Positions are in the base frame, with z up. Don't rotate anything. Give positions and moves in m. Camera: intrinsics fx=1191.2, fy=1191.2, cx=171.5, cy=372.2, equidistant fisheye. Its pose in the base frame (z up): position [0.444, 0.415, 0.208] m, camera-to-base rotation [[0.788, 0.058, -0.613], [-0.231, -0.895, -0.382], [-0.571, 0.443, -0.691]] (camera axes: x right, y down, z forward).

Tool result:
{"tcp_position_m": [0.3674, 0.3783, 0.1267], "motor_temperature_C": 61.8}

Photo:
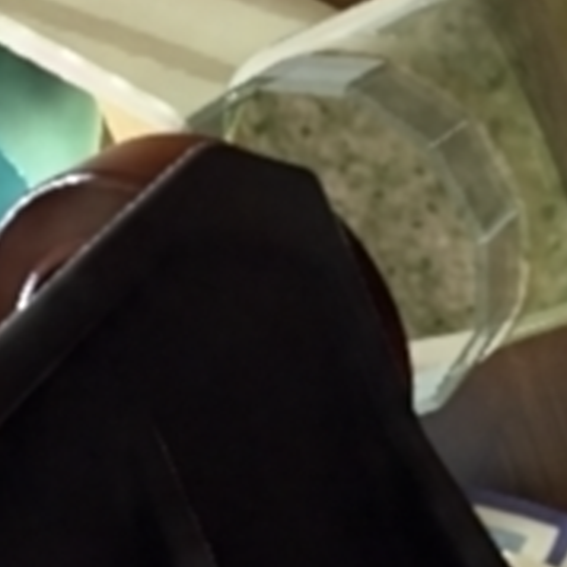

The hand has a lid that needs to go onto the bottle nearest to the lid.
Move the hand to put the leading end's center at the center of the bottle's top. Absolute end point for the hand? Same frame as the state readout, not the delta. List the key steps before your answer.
Now at [0.3674, 0.3783, 0.1267]
Move by [0.0082, 0.0056, -0.0080]
x: 0.3674 + 0.0082 = 0.3756
y: 0.3783 + 0.0056 = 0.3839
z: 0.1267 - 0.0080 = 0.1187
Final answer: [0.3756, 0.3839, 0.1187]

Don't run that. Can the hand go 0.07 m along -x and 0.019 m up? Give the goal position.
[0.2974, 0.3783, 0.1457]
